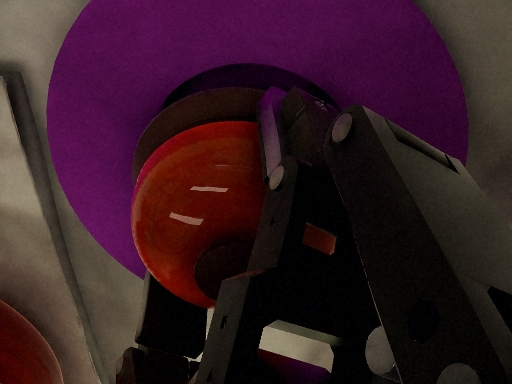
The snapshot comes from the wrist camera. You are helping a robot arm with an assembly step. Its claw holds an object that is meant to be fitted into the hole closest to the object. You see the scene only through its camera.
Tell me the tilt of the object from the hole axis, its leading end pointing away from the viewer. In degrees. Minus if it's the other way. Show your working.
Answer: Leading end at (239, 182)
30 mm back along its center line: (234, 242)
If it were straight, that would be at (226, 234)
The difference has a component of 6.4 px away from the viewer
At about 2.72 px/mm, that's 6.4 / 2.72 = 2.4 mm
Its tail end leans asin(2.4 / 30) = 5° that way, so its leading end points toward the viewer
Answer: -5
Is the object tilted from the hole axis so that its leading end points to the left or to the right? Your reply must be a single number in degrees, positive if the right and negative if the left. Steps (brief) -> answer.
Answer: Leading end at (239, 182)
30 mm back along its center line: (234, 242)
If it were straight, that would be at (226, 234)
The difference has a component of 8.7 px to the right
At about 3.45 px/mm, that's 8.7 / 3.45 = 2.5 mm
Its tail end leans asin(2.5 / 30) = 5° that way, so its leading end points to the left
Answer: -5
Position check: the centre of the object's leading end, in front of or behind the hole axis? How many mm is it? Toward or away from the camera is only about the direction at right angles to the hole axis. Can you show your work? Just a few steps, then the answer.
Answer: Leading end at (239, 182), hole at (250, 168)
Gap along the axis ≈ 4.1 mm
Pushed straight in, it lands at (240, 176)
Its miss has a component of 10.0 px away from the viewer
Scale that way ≈ 2.5 px/mm
Offset = 10.0 / 2.5 = 4.0 mm
Answer: 4.0 mm behind
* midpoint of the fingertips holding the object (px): (231, 179)
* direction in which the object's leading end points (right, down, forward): [0.02, -0.60, 0.80]
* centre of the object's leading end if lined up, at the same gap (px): (249, 173)
